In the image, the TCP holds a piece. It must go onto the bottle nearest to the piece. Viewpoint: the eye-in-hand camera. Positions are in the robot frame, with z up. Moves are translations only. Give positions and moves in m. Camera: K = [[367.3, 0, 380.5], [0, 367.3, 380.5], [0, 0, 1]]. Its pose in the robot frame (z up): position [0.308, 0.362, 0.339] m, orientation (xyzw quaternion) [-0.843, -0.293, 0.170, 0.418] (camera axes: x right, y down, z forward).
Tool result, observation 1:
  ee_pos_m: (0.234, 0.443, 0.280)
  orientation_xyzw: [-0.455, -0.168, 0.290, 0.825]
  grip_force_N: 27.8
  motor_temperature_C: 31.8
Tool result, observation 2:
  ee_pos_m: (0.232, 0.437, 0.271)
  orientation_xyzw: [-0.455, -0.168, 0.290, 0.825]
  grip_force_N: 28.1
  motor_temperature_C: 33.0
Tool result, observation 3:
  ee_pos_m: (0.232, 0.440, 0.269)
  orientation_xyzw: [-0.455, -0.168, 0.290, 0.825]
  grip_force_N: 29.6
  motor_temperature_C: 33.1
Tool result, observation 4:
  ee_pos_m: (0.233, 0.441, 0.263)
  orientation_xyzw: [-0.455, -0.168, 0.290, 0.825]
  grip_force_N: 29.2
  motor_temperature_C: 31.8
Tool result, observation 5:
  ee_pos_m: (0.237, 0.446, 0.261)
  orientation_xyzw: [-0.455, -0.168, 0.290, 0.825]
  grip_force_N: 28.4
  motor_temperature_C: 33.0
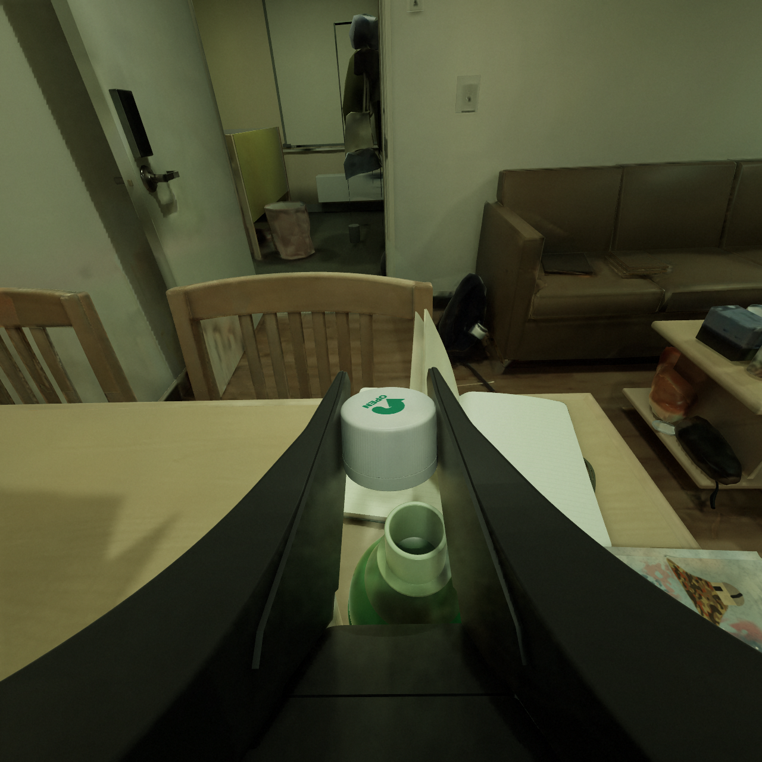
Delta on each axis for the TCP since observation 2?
(0.005, 0.009, -0.010)

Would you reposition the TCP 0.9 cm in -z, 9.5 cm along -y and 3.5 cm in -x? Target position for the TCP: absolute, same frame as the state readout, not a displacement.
(0.202, 0.351, 0.252)
